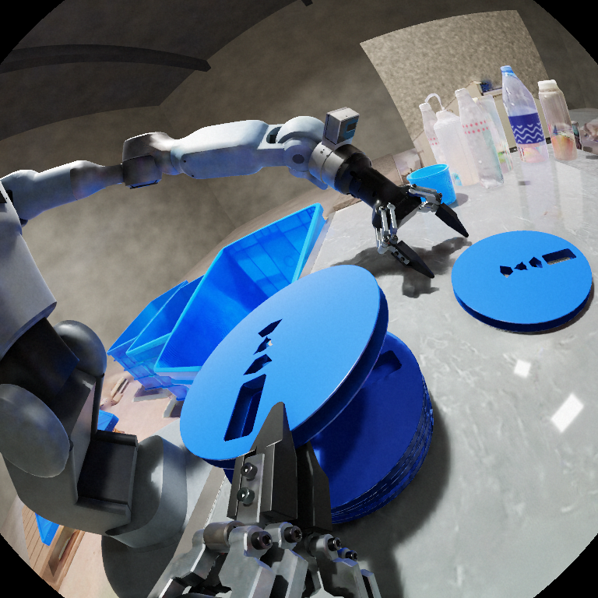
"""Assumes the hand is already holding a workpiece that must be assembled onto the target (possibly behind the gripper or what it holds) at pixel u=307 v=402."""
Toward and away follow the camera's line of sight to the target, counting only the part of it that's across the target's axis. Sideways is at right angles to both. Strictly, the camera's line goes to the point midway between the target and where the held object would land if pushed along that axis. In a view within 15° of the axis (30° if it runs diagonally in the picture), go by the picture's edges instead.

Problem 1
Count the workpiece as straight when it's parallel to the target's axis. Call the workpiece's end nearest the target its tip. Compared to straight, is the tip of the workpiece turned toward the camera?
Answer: Yes
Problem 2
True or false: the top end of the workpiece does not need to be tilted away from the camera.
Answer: True
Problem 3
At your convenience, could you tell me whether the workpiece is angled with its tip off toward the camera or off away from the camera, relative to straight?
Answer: Toward
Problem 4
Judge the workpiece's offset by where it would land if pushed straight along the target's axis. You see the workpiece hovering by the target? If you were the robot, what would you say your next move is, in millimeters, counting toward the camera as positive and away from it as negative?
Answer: +13.6 mm
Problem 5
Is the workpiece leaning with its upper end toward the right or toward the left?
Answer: Its upper end is leaning toward the left.
